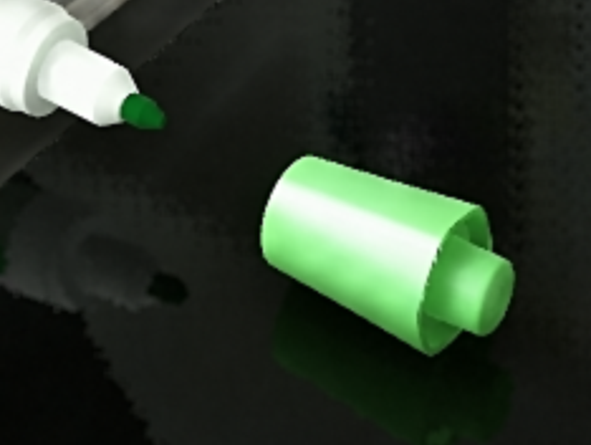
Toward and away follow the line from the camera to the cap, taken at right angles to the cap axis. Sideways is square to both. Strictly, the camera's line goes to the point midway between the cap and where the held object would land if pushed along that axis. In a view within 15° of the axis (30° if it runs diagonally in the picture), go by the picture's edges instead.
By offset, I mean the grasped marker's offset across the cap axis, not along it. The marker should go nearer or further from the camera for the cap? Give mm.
Further, 6.3 mm.
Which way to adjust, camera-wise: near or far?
Far.
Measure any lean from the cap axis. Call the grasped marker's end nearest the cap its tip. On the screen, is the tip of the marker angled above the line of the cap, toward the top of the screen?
No
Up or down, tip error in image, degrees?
Down 4°
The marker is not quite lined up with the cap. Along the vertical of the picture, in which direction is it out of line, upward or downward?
Upward
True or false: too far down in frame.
False
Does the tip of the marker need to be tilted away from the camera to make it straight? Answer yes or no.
no
